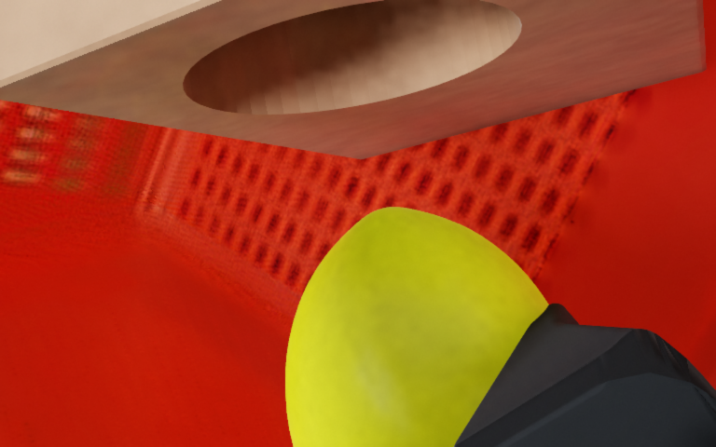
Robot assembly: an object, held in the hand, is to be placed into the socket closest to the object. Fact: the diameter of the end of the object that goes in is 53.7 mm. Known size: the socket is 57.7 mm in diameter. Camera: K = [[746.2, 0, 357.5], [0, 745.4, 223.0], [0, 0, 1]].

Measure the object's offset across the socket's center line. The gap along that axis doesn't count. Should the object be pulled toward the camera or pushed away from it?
pulled

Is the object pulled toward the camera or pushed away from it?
pushed

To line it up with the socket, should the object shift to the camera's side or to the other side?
the camera's side

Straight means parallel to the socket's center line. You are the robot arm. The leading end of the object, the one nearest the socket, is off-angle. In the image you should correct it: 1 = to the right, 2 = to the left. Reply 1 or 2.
1

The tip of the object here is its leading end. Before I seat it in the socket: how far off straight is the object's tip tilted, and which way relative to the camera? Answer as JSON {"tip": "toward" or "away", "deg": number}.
{"tip": "toward", "deg": 17}

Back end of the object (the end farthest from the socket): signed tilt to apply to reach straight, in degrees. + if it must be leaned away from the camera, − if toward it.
-17°
